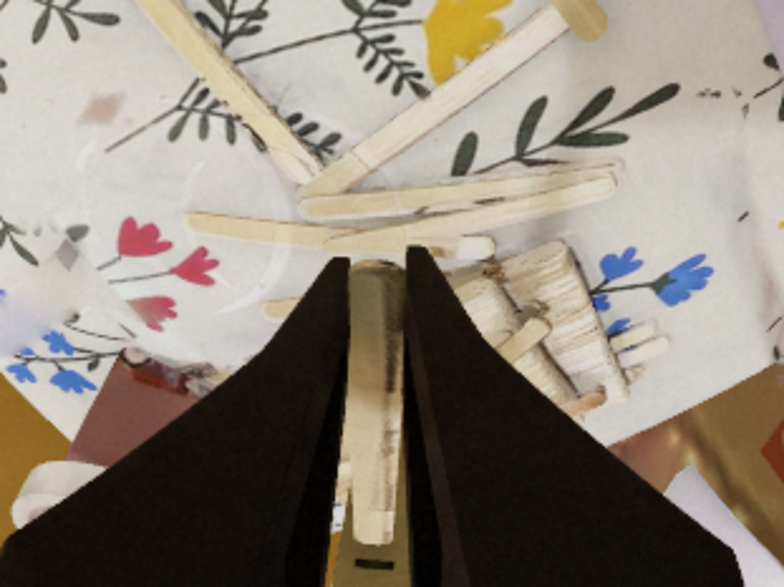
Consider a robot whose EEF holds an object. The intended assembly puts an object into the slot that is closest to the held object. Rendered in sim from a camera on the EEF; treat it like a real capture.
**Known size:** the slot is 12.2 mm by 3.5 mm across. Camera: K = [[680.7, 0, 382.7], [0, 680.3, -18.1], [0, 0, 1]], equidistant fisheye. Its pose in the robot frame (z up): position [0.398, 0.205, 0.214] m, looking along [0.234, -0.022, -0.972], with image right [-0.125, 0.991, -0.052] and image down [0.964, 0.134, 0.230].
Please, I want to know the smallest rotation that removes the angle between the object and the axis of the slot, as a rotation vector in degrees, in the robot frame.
[1, -9, 2]
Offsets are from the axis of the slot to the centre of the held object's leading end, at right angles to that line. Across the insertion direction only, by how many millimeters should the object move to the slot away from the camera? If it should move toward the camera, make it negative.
+2.9 mm
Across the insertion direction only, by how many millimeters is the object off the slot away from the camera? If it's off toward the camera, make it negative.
-2.9 mm
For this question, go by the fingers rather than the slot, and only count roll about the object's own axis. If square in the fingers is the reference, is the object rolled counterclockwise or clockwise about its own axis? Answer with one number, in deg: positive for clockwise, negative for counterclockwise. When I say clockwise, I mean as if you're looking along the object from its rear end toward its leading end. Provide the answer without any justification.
3
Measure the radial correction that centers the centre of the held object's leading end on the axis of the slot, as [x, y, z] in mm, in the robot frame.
[0.0, -0.2, -2.9]
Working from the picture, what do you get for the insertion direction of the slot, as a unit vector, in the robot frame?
[0.99, 0.13, 0.00]
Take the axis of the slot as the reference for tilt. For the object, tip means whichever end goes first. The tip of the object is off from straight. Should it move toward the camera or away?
toward
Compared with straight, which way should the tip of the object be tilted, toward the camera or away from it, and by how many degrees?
Toward the camera, 9°
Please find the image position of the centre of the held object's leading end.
(373, 542)
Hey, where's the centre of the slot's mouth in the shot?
(374, 564)
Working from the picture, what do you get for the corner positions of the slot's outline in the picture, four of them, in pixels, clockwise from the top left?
(354, 558), (394, 561), (393, 570), (353, 567)
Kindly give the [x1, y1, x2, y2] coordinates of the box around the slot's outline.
[353, 558, 394, 570]
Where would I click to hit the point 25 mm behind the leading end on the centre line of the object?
(373, 510)
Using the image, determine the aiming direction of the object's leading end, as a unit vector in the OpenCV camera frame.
[-0.02, 0.93, 0.37]
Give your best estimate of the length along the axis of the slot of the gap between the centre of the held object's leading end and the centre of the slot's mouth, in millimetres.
20.8
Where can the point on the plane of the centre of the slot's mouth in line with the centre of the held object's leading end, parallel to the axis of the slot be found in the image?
(374, 572)
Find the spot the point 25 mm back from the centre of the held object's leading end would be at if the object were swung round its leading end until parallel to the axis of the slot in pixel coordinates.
(372, 498)
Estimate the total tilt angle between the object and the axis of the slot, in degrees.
9
